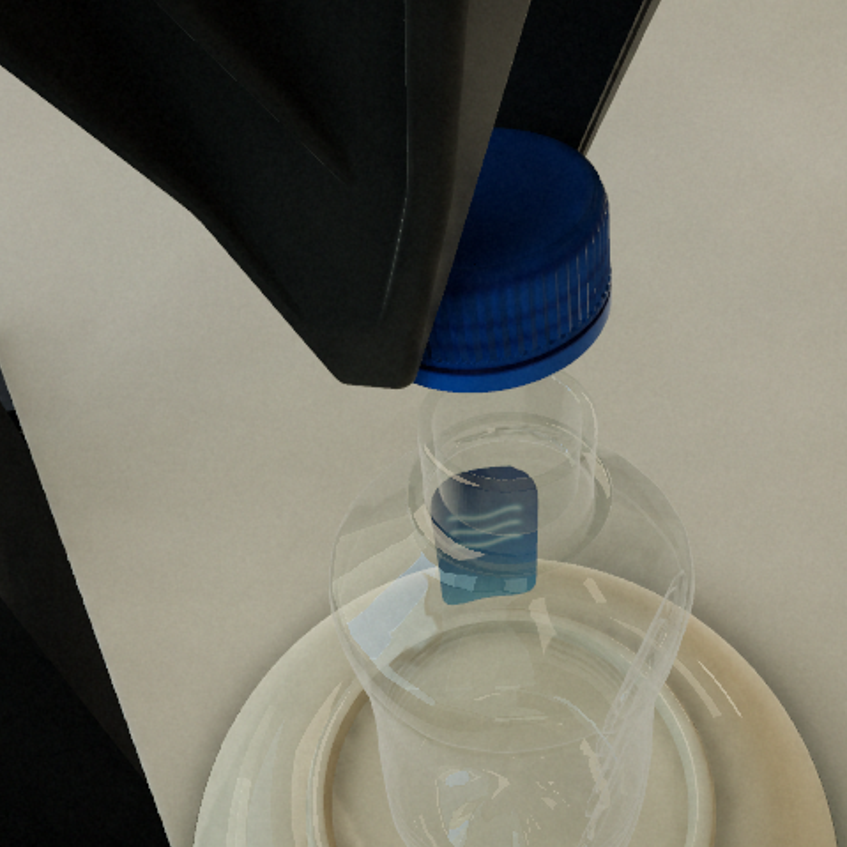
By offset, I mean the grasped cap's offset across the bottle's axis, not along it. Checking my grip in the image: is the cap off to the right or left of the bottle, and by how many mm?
Left, 2.6 mm

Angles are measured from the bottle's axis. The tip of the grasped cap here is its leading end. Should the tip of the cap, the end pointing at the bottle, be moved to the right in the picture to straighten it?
No

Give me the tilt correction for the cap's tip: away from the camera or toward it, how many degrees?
Away from the camera, 2°

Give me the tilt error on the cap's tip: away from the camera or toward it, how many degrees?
Toward the camera, 2°

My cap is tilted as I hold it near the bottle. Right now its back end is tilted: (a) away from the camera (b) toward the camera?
a

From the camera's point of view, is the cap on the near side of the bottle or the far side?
The near side.
